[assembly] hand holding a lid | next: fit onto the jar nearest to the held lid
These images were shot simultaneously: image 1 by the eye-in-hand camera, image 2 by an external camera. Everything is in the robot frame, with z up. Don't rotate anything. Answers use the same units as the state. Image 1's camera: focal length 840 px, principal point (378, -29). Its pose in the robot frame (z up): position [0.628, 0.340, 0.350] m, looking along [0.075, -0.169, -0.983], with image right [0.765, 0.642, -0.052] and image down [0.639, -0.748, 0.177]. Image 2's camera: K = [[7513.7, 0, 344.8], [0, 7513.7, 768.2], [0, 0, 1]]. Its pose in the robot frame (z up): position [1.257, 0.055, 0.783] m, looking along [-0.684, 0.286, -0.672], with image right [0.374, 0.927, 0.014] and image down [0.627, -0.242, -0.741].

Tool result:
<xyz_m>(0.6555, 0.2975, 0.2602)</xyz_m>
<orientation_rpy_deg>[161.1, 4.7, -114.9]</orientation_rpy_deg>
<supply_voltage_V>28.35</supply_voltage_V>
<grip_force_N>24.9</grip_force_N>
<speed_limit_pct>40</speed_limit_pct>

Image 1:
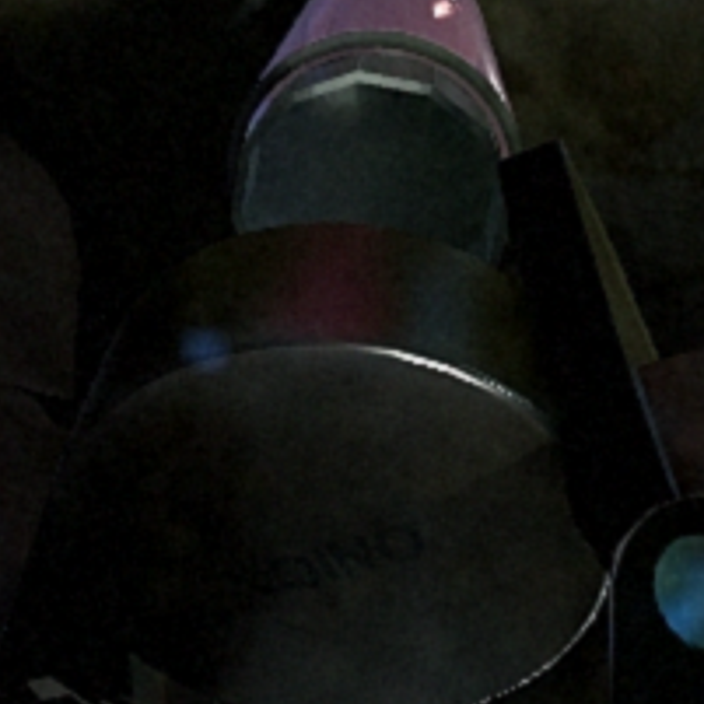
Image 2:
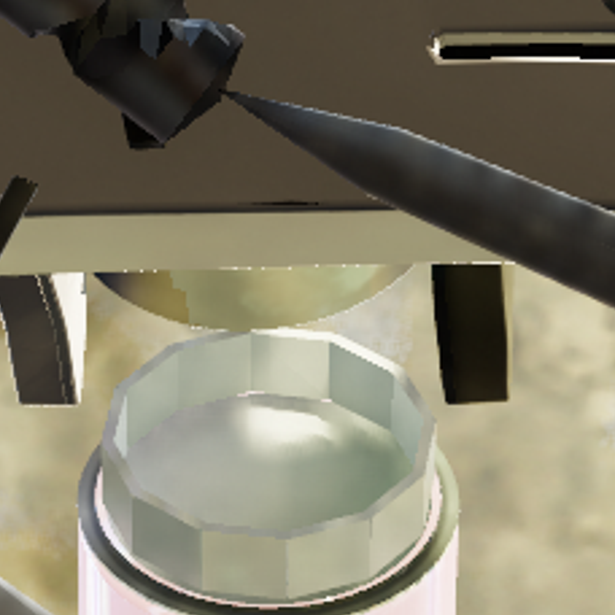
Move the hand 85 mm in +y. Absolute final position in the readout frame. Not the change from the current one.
(0.6555, 0.3825, 0.2602)
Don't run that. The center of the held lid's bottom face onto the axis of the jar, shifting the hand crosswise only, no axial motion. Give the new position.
(0.6542, 0.2996, 0.2602)
